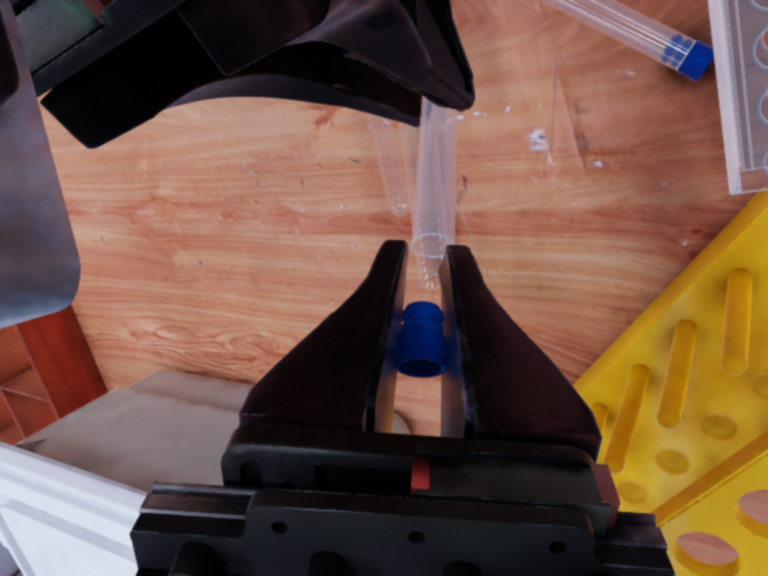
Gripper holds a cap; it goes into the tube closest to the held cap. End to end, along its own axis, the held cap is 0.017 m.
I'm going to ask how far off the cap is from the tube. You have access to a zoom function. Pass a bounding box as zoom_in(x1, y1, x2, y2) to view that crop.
zoom_in(320, 210, 550, 440)
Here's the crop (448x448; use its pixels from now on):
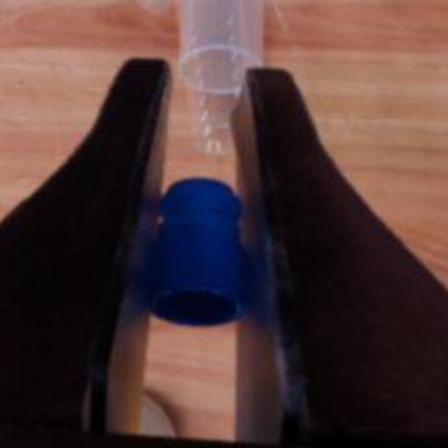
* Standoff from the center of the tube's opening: 20.1 mm
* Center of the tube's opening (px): (220, 70)
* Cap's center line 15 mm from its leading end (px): (196, 296)
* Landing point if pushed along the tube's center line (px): (206, 69)
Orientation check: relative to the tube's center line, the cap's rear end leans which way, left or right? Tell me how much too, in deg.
Right, 1 deg
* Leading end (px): (200, 193)
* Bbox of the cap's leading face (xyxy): [160, 174, 240, 212]
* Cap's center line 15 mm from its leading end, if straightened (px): (195, 296)
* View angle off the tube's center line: 57 deg
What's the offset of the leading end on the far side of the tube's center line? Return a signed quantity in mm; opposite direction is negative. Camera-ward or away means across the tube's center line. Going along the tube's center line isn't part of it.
-0.2
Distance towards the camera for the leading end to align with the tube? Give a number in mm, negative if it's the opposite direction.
-0.2
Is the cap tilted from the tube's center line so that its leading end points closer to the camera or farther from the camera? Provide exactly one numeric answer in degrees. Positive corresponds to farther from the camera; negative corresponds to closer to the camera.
1
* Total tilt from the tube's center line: 1 deg
